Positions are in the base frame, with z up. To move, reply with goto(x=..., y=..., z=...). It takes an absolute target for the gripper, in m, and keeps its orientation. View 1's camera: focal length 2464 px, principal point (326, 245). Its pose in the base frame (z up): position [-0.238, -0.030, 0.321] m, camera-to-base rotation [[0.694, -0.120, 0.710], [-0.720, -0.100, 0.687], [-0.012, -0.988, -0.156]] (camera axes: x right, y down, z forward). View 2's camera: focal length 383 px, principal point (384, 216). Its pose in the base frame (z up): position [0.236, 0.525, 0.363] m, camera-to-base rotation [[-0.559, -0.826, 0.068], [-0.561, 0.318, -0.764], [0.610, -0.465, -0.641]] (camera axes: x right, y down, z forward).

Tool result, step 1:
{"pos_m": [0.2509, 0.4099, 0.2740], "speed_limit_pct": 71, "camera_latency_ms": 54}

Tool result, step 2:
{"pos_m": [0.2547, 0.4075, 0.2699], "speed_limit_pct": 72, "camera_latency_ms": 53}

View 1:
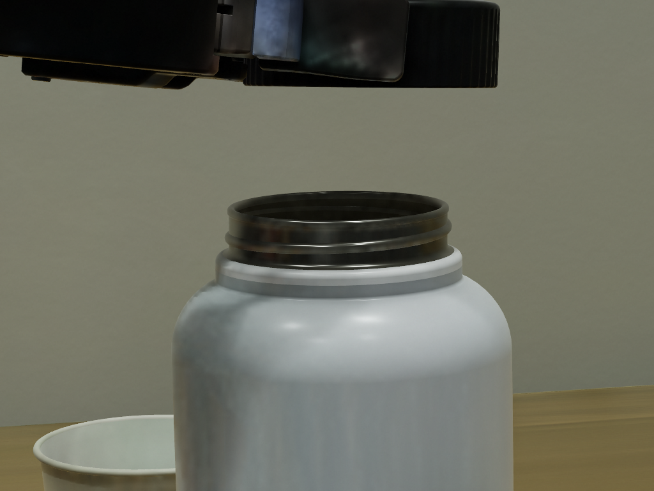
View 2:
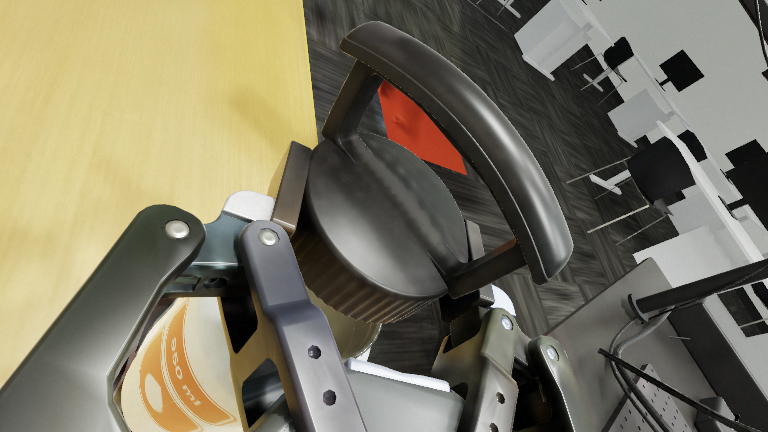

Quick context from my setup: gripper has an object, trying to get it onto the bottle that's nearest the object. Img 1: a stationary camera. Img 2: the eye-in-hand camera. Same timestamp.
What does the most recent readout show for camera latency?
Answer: 53 ms
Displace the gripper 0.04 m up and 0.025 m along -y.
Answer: goto(x=0.2547, y=0.3825, z=0.3099)
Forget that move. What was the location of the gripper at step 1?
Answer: [0.2509, 0.4099, 0.2740]
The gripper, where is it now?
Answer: [0.2547, 0.4075, 0.2699]
